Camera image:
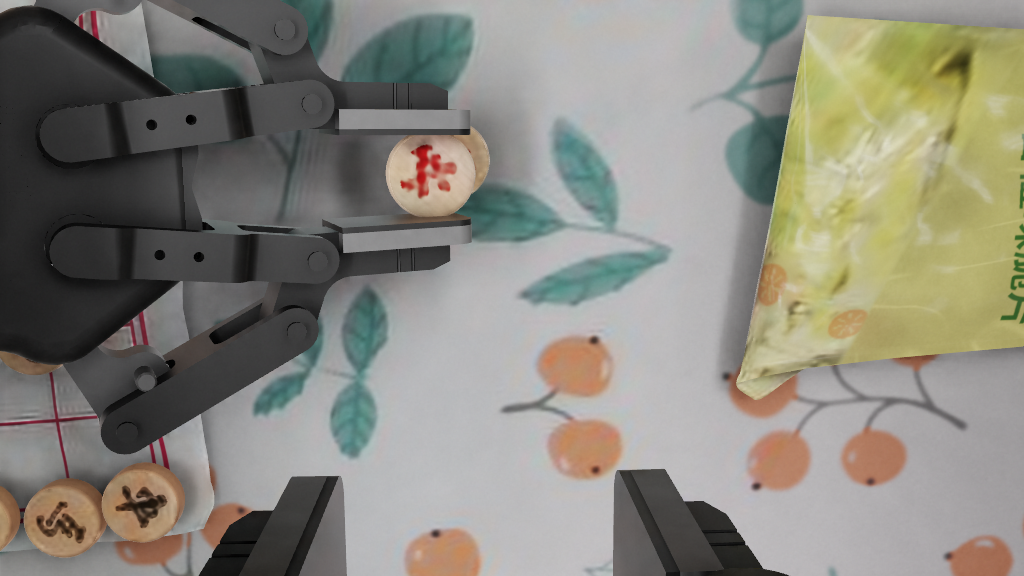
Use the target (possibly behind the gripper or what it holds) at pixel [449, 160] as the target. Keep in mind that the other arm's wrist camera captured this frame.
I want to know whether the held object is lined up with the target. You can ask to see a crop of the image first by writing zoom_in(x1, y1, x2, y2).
zoom_in(320, 90, 500, 270)
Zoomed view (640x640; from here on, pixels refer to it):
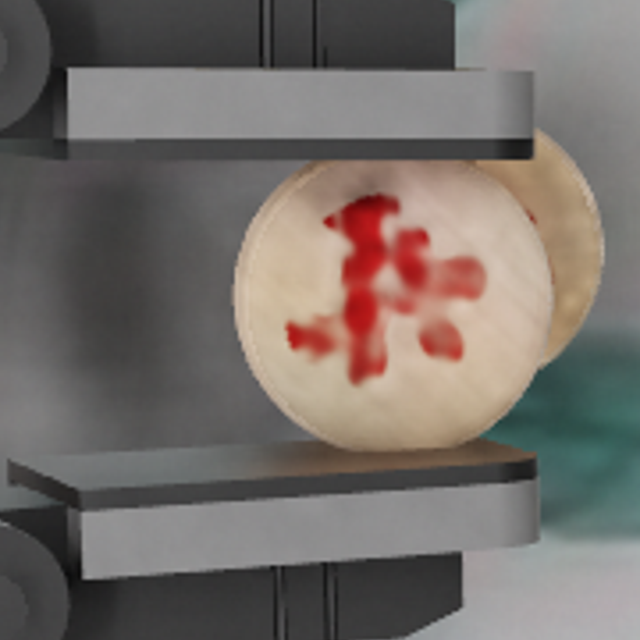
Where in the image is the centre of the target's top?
(460, 252)
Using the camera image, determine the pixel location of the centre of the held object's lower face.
(385, 295)
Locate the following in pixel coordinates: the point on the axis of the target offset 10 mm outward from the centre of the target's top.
(457, 258)
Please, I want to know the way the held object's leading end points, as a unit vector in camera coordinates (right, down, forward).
[-0.19, -0.17, 0.97]
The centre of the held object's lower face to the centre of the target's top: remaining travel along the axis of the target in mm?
Unclear when looking along the axis: probably 10 to 44 mm. A side view would settle it.
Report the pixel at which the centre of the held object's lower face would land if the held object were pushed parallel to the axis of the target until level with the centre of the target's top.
(396, 277)
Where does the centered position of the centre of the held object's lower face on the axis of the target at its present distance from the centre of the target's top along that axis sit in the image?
(454, 268)
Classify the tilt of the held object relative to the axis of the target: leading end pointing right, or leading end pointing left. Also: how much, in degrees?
Left, 9°
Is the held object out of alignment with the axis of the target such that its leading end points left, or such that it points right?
Left
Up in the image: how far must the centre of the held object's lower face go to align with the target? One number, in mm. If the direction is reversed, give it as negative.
2
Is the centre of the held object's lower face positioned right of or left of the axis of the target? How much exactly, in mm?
Left, 6 mm
